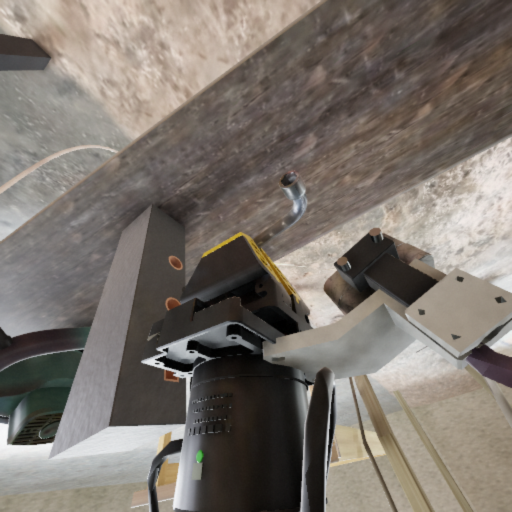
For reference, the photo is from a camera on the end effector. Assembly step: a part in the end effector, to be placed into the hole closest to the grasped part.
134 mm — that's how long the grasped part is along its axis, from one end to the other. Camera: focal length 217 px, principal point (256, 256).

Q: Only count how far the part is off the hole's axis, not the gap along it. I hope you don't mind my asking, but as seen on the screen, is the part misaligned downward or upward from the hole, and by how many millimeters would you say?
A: Upward, 3.2 mm
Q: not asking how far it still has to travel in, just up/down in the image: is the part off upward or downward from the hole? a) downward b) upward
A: b
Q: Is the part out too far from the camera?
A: No
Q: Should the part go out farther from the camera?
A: Yes
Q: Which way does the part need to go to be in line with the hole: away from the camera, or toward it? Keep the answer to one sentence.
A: It needs to go away from the camera.
